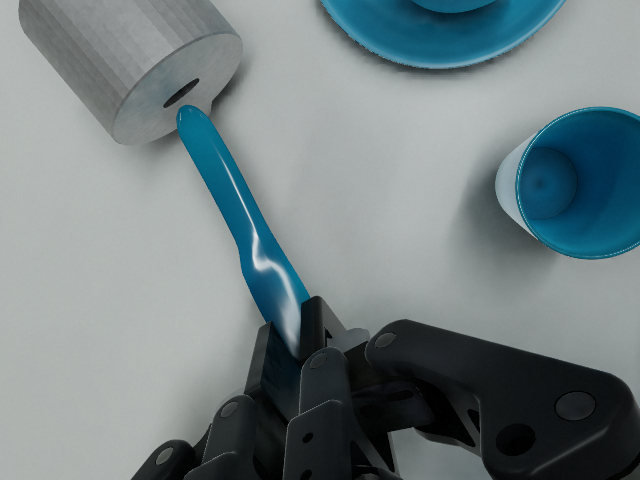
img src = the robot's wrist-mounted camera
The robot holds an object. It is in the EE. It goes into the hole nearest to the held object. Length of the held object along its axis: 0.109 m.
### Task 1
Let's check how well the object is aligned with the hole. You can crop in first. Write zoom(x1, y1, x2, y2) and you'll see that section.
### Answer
zoom(110, 40, 270, 200)
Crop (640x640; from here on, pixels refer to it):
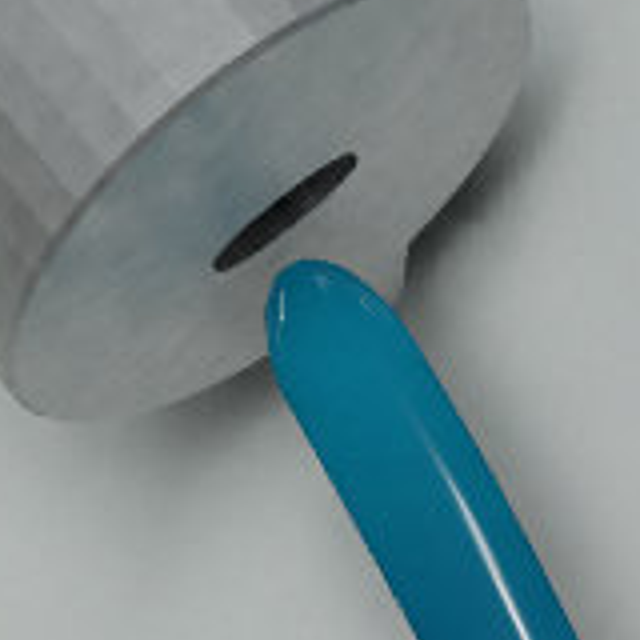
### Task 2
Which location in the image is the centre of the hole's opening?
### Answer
(285, 212)
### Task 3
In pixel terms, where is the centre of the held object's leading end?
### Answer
(294, 267)
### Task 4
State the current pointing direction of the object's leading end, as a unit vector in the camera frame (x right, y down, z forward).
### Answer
[-0.47, -0.88, 0.01]
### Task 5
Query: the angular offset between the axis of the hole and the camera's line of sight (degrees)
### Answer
69
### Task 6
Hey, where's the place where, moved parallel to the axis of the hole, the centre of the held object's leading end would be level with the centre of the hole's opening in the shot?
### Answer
(276, 246)
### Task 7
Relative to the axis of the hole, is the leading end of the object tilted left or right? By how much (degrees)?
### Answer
12° right
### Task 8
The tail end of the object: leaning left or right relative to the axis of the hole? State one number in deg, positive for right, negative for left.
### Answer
-12
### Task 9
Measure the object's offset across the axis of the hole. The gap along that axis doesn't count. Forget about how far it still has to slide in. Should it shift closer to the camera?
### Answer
Yes
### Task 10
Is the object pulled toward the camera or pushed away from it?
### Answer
pushed
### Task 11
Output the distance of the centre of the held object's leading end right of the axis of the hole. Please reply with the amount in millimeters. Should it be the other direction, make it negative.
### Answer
-2.3
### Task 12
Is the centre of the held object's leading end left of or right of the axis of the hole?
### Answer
left
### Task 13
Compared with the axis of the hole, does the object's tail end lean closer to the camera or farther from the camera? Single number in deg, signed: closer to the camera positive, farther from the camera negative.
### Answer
1
